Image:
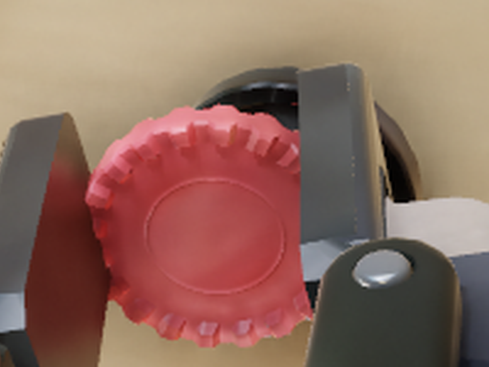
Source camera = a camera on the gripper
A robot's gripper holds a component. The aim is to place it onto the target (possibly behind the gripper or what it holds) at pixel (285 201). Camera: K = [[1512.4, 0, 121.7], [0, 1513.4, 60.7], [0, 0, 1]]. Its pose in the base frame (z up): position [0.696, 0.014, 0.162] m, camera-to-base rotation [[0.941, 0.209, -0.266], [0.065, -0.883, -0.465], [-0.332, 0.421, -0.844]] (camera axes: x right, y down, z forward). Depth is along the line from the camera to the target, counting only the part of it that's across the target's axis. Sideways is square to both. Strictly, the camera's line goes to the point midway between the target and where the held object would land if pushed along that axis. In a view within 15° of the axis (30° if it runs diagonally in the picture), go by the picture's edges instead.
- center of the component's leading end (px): (216, 217)
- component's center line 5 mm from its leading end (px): (214, 241)
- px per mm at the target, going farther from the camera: 6.8
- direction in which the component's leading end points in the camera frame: [0.11, -0.48, 0.87]
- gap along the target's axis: 7.5 mm
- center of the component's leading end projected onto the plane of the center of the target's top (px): (233, 186)

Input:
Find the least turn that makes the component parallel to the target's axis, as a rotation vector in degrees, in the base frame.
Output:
[-2, -13, 0]

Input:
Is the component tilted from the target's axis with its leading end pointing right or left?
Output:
left

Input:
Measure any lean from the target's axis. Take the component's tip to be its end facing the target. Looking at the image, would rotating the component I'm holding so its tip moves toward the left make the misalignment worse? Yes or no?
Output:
Yes

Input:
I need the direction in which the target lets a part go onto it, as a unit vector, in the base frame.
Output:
[0.00, 0.00, -1.00]

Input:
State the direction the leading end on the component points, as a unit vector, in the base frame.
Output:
[-0.23, 0.03, -0.97]
